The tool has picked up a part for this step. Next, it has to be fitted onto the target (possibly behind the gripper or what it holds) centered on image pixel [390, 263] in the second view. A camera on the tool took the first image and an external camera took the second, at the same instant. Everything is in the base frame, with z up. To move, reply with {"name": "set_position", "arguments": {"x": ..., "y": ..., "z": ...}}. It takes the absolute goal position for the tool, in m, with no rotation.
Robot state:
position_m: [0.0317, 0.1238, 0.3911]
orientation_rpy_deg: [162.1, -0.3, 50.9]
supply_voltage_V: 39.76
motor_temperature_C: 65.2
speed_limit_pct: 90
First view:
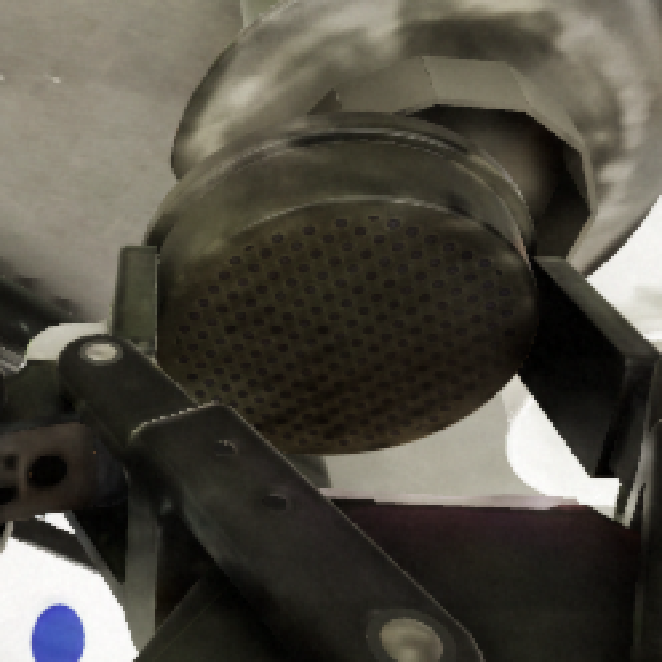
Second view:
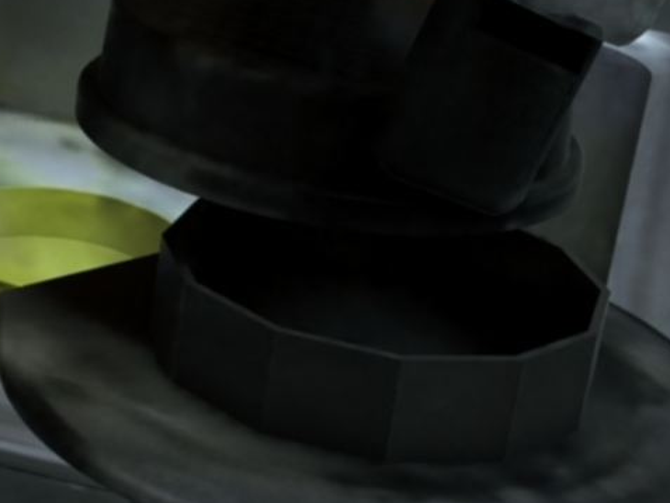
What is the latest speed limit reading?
90%

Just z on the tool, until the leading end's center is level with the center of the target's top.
{"name": "set_position", "arguments": {"x": 0.0317, "y": 0.1238, "z": 0.3809}}
